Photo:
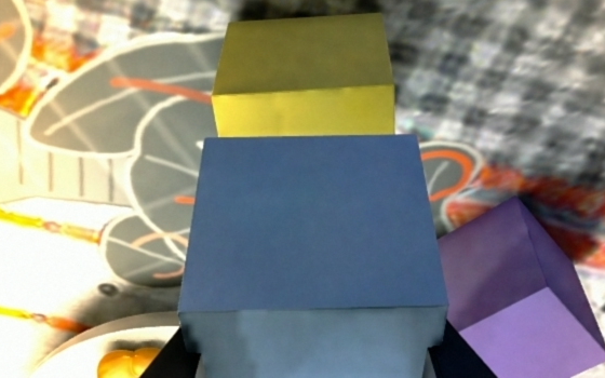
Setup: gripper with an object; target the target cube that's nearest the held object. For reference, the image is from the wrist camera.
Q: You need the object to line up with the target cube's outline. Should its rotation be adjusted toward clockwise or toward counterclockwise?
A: It should be adjusted toward counterclockwise.

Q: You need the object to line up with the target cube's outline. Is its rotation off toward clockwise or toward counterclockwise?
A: It's off toward clockwise.

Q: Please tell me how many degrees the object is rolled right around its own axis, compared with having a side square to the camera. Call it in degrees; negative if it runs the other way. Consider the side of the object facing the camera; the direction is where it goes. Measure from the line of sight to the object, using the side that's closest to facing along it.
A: 0

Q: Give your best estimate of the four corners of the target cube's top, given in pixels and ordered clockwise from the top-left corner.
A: (209, 94), (395, 83), (397, 222), (235, 232)

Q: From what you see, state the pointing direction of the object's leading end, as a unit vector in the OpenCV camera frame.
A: [-0.04, -0.67, 0.74]

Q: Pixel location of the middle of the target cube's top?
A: (309, 163)

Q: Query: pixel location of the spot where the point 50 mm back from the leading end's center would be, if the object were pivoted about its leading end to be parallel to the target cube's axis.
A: (311, 338)

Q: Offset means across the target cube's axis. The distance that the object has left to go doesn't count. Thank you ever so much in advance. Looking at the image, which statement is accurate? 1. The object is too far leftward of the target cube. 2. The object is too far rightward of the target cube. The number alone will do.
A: 2

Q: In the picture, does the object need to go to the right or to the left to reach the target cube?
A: It needs to go to the left.

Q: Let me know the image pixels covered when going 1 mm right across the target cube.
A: 2.8

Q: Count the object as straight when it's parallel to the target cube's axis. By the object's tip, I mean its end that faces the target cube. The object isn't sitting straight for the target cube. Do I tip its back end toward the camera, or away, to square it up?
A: Toward

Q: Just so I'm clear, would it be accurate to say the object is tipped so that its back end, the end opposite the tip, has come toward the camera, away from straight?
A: No

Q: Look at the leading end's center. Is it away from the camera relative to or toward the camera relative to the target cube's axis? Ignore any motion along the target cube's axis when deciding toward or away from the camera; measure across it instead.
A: Toward

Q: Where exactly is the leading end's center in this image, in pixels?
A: (312, 210)

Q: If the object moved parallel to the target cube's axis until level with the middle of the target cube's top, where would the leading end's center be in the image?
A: (312, 141)

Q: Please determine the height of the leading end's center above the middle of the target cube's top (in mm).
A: 38 mm

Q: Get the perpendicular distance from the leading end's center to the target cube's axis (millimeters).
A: 9 mm
